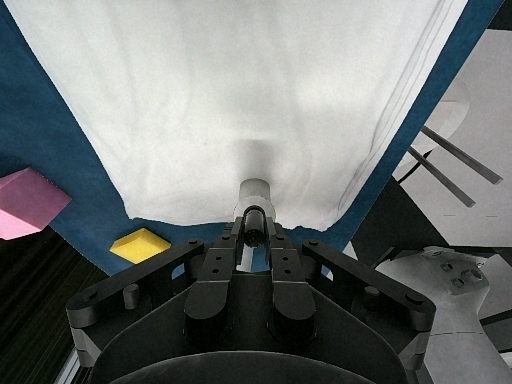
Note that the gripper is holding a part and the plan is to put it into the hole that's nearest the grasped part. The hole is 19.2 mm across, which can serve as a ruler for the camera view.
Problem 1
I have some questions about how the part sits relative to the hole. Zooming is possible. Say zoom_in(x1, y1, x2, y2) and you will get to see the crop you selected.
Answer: zoom_in(210, 160, 310, 260)
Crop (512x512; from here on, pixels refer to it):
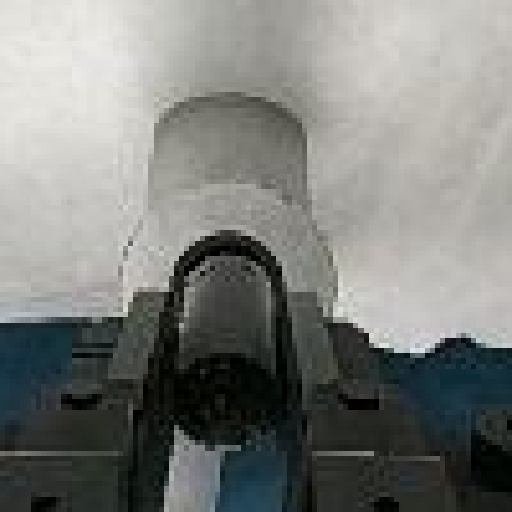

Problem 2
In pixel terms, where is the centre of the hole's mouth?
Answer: (227, 289)

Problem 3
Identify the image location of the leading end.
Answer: (228, 295)

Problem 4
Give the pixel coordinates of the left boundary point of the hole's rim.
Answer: (181, 289)

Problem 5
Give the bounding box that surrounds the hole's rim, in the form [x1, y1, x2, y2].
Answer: [181, 243, 273, 334]

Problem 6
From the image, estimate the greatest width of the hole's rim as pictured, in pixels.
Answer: 92

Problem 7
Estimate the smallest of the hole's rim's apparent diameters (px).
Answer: 91

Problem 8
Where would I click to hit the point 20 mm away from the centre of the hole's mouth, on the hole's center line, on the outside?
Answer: (227, 304)

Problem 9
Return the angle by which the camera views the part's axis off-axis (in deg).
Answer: 20

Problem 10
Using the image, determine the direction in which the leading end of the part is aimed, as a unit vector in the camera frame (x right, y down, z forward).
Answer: [0.00, -0.21, 0.98]

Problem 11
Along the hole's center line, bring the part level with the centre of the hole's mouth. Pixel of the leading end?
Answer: (228, 277)

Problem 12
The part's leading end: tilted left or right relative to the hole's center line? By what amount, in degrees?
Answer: 1 degree right

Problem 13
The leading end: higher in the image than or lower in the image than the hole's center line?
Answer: Higher

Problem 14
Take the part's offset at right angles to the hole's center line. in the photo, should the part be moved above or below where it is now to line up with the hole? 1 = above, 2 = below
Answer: 2

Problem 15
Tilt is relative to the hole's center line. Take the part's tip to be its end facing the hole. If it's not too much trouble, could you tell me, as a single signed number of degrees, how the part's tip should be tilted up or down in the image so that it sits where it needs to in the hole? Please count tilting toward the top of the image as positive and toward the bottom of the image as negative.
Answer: -11°

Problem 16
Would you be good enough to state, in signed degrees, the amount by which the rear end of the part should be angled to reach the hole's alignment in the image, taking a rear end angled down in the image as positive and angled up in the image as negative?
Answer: -11°
